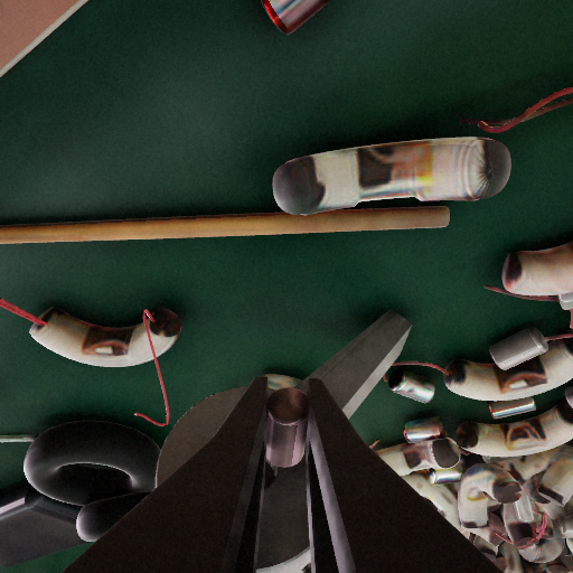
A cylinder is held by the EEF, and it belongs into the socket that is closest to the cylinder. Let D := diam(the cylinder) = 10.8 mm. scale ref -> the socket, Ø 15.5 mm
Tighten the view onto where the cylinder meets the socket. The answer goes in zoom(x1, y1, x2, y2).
zoom(170, 350, 340, 520)
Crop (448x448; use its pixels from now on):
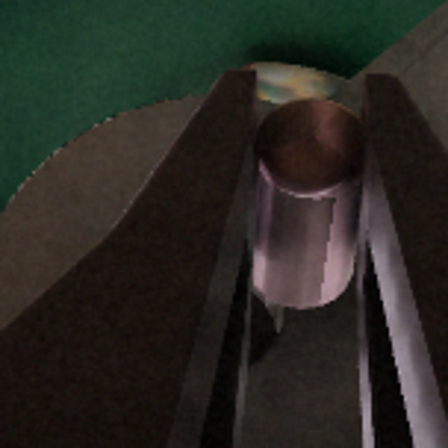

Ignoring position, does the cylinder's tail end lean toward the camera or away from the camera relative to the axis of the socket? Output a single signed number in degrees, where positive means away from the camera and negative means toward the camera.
10.0

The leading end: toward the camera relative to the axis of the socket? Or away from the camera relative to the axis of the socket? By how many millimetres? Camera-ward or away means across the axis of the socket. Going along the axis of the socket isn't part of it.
Toward, 1 mm

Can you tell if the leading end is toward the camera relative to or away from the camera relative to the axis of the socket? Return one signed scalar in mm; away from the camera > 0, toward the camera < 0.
-1
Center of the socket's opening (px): (212,303)
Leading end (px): (298,262)
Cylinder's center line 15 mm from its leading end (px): (311,165)
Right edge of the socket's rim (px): (284,309)
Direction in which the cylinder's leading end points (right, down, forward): [-0.08, 0.81, 0.58]
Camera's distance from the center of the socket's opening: 14.1 cm
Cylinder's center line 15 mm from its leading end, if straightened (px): (309,189)
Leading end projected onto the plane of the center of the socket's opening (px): (291,315)
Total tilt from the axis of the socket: 10.0°
